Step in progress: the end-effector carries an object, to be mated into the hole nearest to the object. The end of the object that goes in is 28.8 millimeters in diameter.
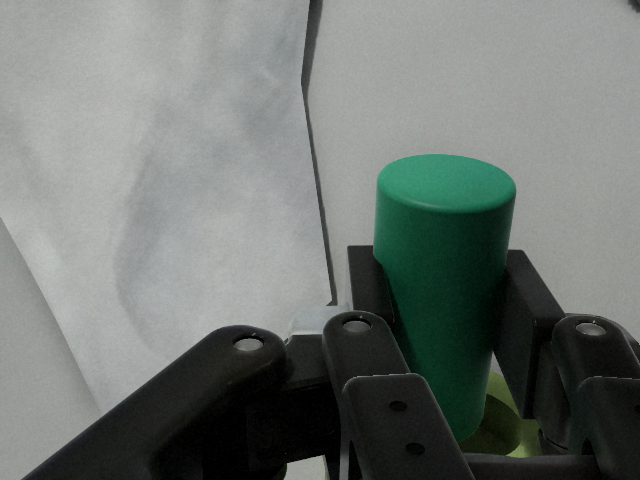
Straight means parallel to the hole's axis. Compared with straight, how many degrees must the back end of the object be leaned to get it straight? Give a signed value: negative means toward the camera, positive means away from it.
+8.0°
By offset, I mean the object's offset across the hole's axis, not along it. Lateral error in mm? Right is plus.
-7.6 mm
